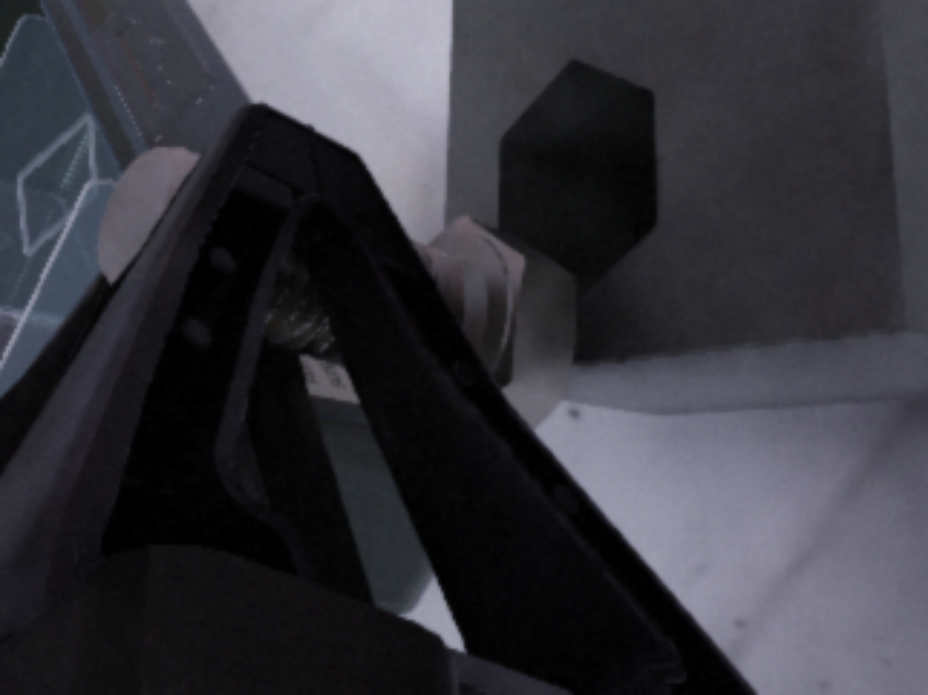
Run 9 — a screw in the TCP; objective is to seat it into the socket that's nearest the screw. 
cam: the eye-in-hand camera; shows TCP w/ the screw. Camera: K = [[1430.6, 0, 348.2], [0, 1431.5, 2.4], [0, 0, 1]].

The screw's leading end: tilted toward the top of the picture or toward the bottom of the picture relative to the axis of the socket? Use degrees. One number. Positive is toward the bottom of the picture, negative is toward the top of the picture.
+7.4

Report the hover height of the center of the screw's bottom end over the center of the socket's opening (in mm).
6.1

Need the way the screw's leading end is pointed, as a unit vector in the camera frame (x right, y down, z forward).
[0.78, 0.38, 0.49]

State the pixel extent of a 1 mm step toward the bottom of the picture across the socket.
8.3

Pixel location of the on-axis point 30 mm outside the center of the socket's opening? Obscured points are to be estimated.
(370, 124)

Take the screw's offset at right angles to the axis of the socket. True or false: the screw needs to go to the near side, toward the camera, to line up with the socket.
False

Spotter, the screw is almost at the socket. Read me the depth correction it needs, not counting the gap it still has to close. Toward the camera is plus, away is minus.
-1.3 mm

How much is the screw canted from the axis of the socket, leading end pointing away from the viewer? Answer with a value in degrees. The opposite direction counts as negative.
0.0

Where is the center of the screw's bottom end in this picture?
(505, 349)

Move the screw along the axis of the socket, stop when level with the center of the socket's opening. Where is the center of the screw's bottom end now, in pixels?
(545, 356)
